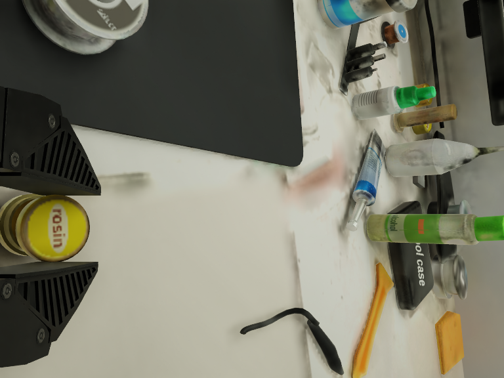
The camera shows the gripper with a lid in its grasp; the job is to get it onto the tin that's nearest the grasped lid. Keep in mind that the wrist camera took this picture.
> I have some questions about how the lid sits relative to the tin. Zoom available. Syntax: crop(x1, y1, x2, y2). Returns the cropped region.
crop(0, 160, 140, 300)
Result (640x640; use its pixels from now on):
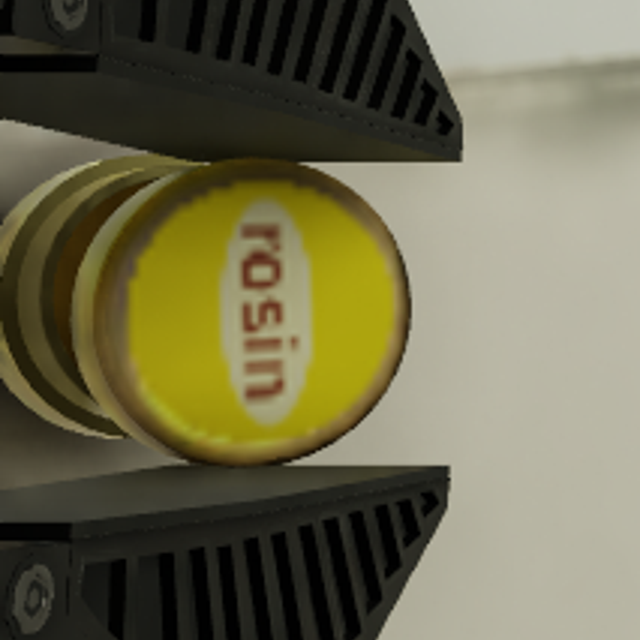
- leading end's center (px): (235, 312)
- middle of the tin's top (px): (179, 293)
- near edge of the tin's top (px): (39, 301)
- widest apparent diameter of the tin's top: 269 px
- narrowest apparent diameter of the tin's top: 256 px
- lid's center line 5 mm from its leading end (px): (253, 311)
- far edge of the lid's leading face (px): (384, 303)
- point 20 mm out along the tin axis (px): (264, 288)
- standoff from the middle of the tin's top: 0.0130 m
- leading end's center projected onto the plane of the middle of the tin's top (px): (182, 315)
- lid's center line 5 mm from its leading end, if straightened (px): (257, 311)
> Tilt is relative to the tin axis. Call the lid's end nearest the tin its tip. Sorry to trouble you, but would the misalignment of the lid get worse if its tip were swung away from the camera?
Yes
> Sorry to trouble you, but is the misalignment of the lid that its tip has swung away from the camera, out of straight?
Yes
